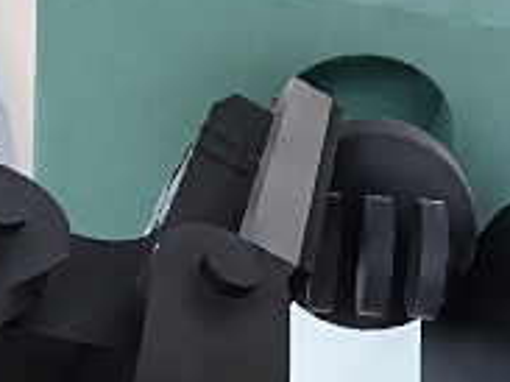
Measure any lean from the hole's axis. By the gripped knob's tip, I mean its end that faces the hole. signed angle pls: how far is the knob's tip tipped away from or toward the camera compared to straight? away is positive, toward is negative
+15°
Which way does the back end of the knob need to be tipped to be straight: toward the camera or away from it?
The back end needs to be tipped away from the camera.
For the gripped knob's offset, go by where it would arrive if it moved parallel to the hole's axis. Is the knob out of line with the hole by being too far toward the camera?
No
